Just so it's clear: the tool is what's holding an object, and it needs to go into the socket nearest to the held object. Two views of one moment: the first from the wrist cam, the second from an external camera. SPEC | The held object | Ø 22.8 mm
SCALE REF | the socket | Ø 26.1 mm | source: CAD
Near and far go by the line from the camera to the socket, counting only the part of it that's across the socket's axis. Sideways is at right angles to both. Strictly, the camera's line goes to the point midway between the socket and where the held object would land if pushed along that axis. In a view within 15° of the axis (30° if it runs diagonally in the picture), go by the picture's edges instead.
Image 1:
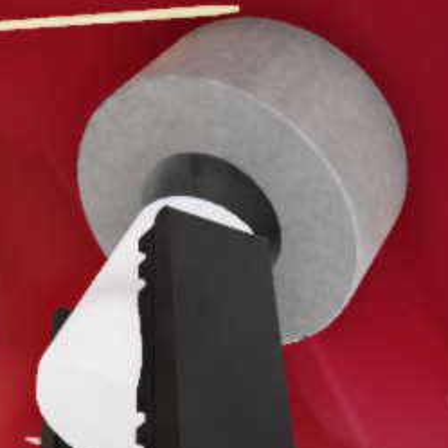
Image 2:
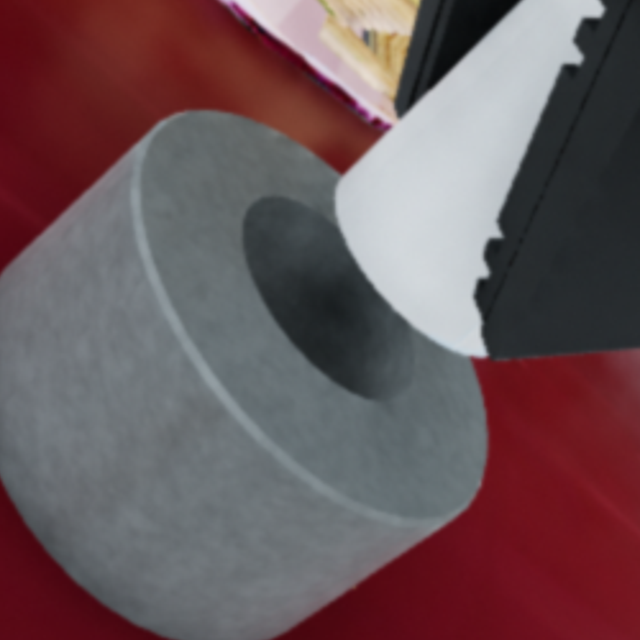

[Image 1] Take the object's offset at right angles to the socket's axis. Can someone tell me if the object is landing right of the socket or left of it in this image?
It's landing right of it.
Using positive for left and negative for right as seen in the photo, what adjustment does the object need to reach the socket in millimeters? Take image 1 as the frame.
+2 mm
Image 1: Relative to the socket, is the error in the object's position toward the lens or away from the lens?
Toward the lens
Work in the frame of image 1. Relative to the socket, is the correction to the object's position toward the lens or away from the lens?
Away from the lens
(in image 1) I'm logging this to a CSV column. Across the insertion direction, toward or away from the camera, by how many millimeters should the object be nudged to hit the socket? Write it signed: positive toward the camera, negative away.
-6
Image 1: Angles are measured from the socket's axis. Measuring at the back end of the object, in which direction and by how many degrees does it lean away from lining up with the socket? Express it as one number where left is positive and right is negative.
-6°
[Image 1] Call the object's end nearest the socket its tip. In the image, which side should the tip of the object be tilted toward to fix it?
Right
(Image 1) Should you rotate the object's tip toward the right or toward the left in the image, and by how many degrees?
Toward the right, 6°
